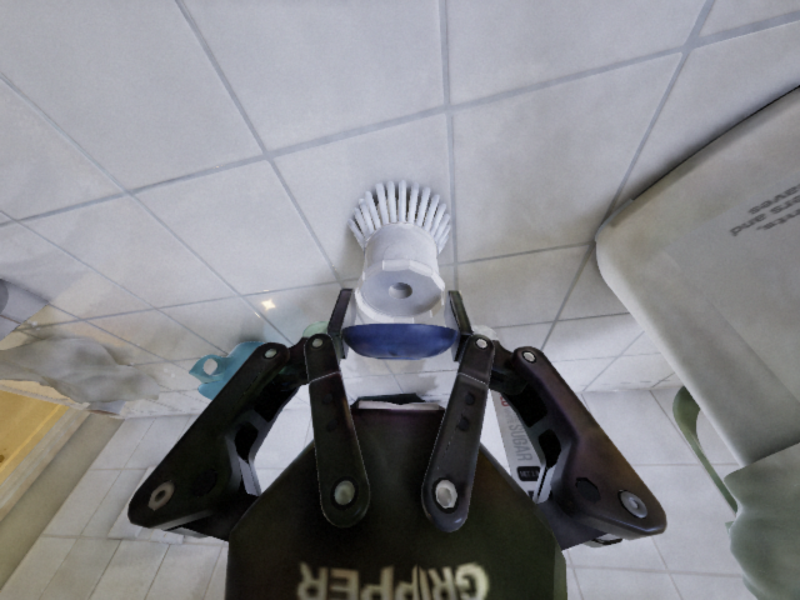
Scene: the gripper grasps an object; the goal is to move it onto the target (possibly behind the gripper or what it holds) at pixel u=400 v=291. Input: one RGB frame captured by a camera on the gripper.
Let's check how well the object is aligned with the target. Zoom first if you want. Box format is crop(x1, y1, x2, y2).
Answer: crop(320, 230, 500, 410)
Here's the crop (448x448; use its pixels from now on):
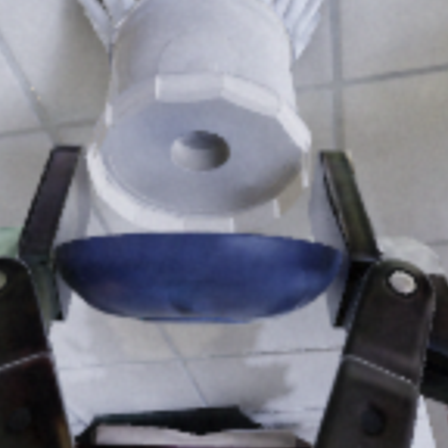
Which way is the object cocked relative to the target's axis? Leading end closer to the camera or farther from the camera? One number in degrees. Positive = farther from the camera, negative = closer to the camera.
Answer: -26
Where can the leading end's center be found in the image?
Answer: (197, 252)
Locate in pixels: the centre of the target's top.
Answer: (200, 154)
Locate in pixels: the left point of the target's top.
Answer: (92, 152)
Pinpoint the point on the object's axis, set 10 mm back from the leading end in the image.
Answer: (197, 301)
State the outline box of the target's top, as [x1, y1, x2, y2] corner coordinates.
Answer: [91, 70, 306, 217]
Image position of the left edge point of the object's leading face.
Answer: (56, 251)
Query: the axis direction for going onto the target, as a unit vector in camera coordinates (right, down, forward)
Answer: [0.01, -0.75, 0.66]
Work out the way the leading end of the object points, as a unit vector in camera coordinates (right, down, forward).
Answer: [0.01, -0.97, 0.26]
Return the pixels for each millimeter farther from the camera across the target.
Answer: 2.8
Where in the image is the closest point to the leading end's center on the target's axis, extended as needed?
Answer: (198, 251)
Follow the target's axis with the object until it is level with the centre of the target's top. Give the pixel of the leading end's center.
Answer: (199, 154)
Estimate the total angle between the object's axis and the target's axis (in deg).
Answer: 26°
